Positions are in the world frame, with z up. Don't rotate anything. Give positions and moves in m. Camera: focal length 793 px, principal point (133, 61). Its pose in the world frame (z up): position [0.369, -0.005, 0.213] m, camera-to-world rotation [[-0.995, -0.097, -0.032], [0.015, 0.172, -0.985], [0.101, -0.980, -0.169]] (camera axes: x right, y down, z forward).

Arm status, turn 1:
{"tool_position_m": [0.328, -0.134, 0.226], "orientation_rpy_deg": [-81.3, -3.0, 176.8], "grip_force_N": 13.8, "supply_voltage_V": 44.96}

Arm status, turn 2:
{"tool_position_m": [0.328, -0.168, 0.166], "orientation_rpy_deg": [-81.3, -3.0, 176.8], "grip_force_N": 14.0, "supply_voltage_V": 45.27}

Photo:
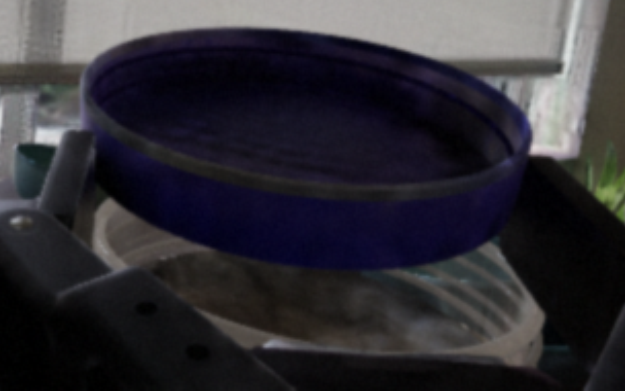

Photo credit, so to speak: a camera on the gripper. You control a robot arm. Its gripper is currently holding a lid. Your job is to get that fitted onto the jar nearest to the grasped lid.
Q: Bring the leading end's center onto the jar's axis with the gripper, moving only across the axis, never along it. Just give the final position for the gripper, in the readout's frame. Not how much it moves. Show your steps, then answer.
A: Now at [0.328, -0.168, 0.166]
Move by [-0.004, 0.011, 0.000]
x: 0.328 - 0.004 = 0.324
y: -0.168 + 0.011 = -0.157
z: 0.166 + 0.000 = 0.166
=> [0.324, -0.157, 0.166]
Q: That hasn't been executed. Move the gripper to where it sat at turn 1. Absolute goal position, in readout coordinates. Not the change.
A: [0.328, -0.134, 0.226]
